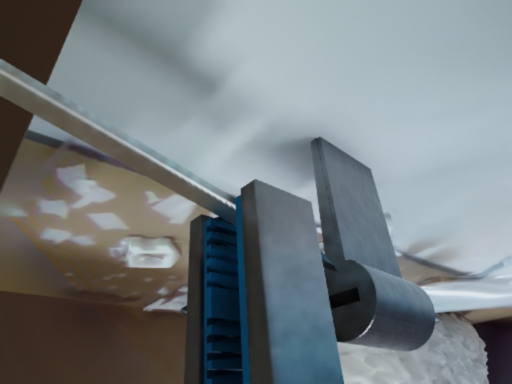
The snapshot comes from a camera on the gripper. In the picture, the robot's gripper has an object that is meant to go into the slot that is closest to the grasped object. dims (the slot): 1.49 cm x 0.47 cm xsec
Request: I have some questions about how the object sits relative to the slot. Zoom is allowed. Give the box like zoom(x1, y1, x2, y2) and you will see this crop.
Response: zoom(290, 220, 400, 330)
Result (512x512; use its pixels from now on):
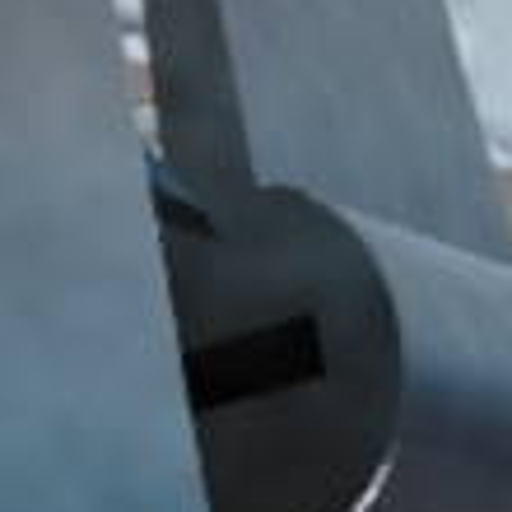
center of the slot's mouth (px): (237, 368)
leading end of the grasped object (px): (223, 243)
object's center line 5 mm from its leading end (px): (179, 217)
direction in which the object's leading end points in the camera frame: [0.75, 0.47, 0.47]
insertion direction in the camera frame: [0.73, 0.32, 0.60]
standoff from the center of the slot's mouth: 6 mm
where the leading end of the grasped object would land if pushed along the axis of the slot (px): (273, 259)

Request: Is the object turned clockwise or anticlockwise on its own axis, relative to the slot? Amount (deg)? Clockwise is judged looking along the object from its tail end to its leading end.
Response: clockwise, 19°

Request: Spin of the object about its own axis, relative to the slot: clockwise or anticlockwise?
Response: clockwise

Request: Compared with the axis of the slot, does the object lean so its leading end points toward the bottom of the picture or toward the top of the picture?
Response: down

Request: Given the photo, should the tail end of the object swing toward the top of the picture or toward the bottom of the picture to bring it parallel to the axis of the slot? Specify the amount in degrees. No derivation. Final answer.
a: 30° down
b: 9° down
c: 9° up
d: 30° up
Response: b

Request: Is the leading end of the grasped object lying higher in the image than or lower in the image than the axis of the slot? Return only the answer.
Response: higher

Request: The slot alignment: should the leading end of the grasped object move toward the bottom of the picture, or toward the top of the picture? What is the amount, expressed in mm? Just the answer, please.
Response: down, 9 mm

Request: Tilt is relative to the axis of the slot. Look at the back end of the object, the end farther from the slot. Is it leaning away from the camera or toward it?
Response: Away

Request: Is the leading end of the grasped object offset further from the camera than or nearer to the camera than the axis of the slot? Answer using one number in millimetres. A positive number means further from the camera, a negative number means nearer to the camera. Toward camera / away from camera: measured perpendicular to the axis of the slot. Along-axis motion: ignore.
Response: -1

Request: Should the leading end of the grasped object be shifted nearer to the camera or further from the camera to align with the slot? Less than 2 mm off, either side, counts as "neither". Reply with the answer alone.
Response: neither
